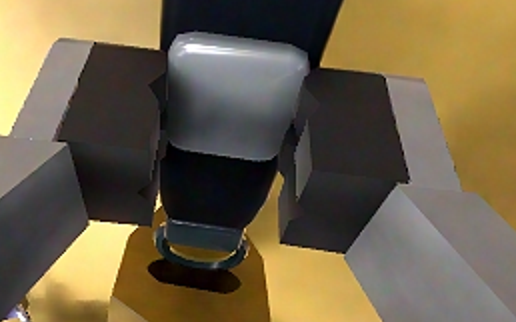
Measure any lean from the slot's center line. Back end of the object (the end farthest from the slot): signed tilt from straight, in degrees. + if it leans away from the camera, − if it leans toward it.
-26.2°
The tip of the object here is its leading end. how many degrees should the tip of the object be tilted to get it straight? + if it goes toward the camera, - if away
+26.2°
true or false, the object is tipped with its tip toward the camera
false
